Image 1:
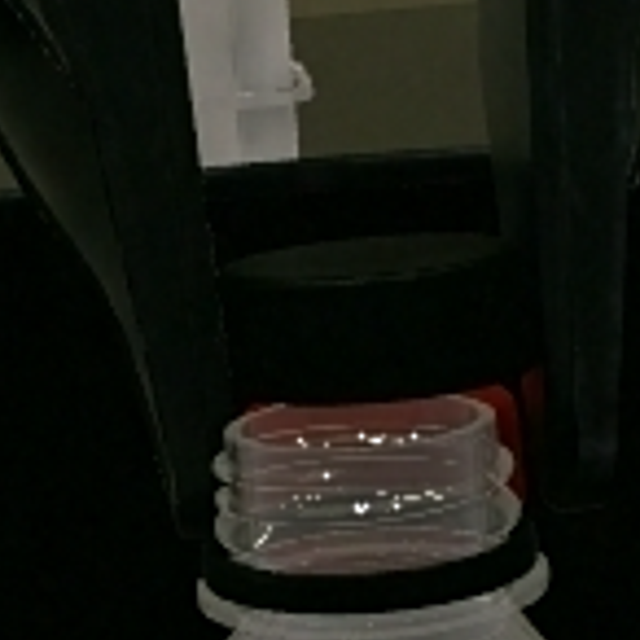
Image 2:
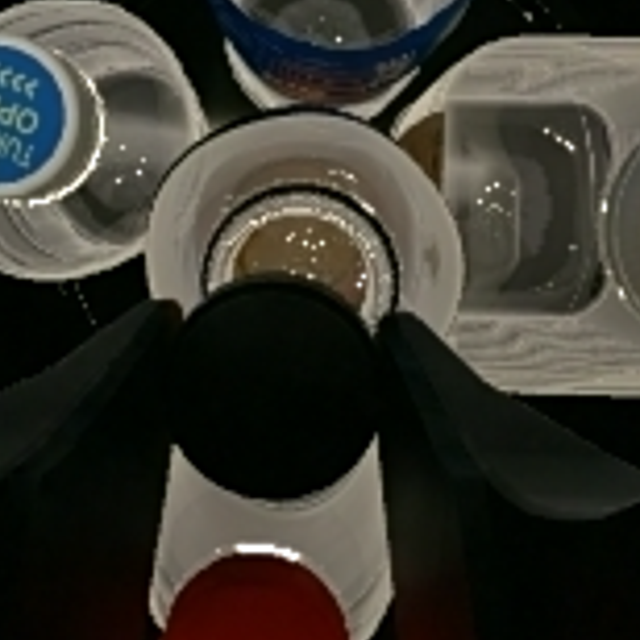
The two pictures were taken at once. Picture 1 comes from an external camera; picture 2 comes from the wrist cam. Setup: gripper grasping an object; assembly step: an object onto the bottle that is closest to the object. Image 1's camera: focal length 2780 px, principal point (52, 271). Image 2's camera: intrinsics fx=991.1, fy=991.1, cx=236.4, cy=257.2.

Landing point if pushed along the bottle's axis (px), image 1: (381, 390)
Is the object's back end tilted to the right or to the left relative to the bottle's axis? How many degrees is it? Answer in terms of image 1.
0°
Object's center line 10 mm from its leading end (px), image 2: (272, 391)
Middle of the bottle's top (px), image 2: (298, 290)
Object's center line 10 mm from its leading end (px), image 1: (370, 271)
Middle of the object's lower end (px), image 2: (274, 375)
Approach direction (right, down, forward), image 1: [0.10, 0.98, 0.16]
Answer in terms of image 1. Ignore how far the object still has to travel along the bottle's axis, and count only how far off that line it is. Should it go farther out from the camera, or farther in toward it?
Farther in toward the camera, 12 mm.
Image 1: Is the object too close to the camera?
No.
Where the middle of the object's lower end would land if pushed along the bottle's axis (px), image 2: (274, 374)
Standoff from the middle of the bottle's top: 0.1 cm
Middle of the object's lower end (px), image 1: (379, 374)
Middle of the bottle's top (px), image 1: (358, 419)
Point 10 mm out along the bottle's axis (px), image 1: (349, 312)
